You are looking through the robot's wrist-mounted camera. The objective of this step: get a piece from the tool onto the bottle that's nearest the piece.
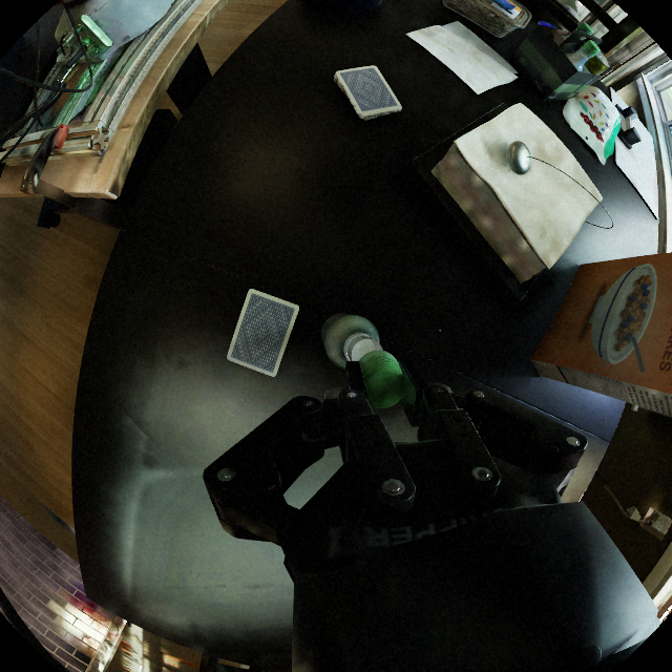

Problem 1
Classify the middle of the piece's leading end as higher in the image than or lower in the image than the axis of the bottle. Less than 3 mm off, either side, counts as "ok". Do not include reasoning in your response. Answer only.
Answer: lower

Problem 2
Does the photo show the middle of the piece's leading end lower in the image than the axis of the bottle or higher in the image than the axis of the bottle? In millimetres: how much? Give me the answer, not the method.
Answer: lower, 6 mm

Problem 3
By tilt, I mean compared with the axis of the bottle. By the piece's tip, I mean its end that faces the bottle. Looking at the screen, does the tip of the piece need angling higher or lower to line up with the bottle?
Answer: Lower

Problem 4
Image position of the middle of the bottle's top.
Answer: (367, 355)

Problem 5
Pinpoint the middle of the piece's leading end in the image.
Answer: (376, 369)

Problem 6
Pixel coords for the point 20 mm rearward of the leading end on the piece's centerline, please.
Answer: (382, 387)

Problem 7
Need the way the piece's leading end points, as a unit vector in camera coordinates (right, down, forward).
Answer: [-0.04, -0.40, 0.92]

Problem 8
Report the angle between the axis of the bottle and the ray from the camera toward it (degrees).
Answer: 14°

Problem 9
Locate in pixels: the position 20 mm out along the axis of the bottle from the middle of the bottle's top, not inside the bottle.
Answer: (374, 360)

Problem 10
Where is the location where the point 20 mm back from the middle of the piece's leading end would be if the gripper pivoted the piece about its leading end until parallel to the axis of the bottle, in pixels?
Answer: (384, 376)

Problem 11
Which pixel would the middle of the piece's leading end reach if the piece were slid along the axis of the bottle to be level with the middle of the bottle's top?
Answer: (371, 364)
